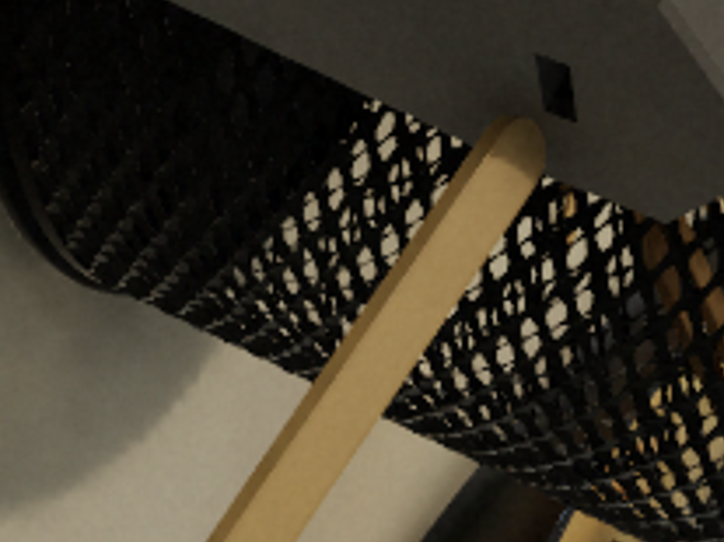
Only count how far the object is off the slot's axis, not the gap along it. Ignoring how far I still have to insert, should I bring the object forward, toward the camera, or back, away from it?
I should bring it forward.
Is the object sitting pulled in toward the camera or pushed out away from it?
Pushed out away from the camera, 5.1 mm.
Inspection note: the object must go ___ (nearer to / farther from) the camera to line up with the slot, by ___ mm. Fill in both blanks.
Nearer to, 5.1 mm
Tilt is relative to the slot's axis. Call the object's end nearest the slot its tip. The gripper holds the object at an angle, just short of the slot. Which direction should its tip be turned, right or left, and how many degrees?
Left, 5 degrees
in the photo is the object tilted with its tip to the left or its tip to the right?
right
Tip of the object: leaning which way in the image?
Right
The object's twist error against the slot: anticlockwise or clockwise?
The twist error is anticlockwise.
